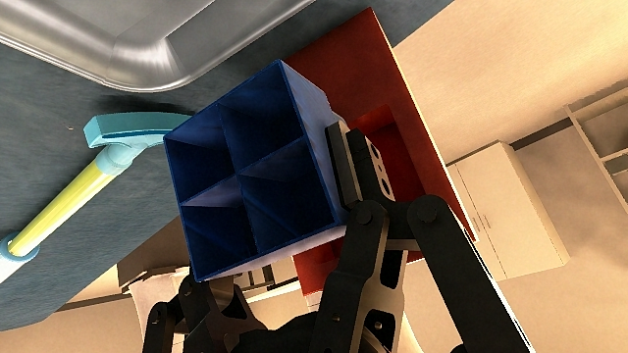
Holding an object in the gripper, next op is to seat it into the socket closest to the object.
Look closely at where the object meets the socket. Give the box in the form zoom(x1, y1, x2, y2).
zoom(150, 33, 470, 353)
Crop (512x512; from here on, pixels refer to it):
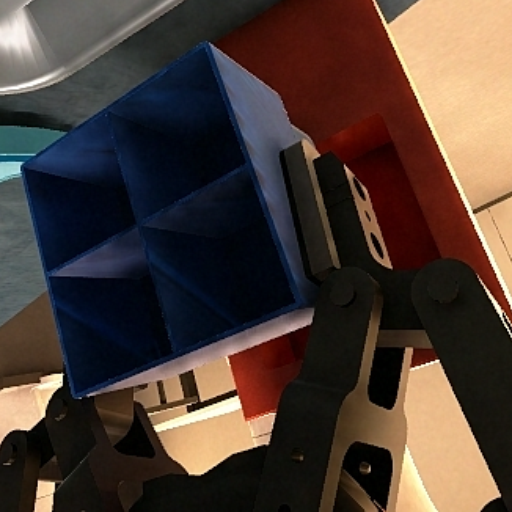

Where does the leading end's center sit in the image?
(257, 244)

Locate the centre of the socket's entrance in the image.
(322, 242)

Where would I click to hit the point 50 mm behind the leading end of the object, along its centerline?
(163, 228)

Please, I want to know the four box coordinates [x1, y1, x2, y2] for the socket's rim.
[214, 111, 460, 371]

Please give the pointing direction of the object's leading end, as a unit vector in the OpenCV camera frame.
[0.45, 0.10, 0.88]

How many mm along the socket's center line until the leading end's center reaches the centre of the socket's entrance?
7.6 mm

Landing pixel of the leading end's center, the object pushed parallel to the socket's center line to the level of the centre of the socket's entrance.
(267, 247)

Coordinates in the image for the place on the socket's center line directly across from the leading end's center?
(314, 239)

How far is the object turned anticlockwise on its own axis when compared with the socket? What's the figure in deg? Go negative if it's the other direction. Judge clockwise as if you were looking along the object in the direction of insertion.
0

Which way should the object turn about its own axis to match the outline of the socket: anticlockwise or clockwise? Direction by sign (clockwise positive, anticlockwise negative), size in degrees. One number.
0

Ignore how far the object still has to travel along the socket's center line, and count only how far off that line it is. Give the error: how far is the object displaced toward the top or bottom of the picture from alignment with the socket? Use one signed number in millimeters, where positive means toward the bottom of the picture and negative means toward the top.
+7.8 mm

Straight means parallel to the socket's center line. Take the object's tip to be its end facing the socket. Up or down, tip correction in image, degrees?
Down 4°

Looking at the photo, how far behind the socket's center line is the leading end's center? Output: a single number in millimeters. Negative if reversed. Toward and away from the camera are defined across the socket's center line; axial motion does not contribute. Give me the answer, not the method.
+18.3

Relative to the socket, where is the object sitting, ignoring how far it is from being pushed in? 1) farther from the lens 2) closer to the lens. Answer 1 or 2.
1
